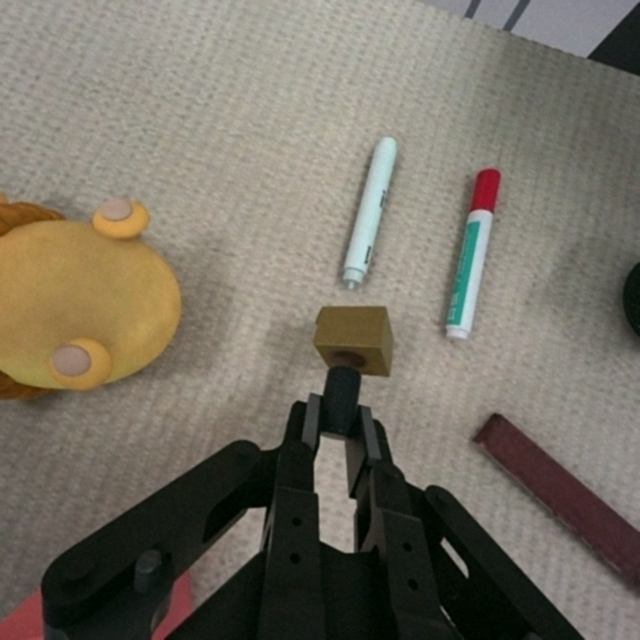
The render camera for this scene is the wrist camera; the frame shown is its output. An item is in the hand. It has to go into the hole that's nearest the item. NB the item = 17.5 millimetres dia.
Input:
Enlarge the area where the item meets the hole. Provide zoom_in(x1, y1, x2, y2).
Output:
zoom_in(260, 300, 420, 460)
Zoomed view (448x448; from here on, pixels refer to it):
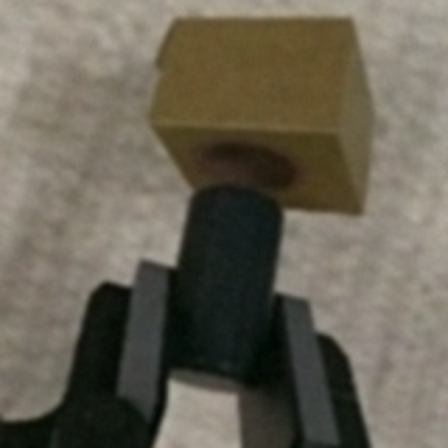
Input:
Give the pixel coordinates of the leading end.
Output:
(237, 202)
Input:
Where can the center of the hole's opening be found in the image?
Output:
(247, 166)
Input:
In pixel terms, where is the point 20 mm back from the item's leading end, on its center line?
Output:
(218, 311)
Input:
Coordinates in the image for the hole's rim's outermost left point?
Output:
(198, 157)
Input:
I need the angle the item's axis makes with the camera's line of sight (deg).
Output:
68°
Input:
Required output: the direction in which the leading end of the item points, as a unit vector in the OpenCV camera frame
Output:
[0.20, -0.85, 0.50]
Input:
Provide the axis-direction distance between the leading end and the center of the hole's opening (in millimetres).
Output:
7.7 mm
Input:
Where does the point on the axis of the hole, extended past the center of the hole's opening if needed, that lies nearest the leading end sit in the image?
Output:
(240, 205)
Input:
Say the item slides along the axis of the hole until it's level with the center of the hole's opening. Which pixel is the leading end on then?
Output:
(244, 163)
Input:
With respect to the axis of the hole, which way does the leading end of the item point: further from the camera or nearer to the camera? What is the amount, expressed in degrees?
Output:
Nearer, 1°
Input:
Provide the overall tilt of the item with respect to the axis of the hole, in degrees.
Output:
1°
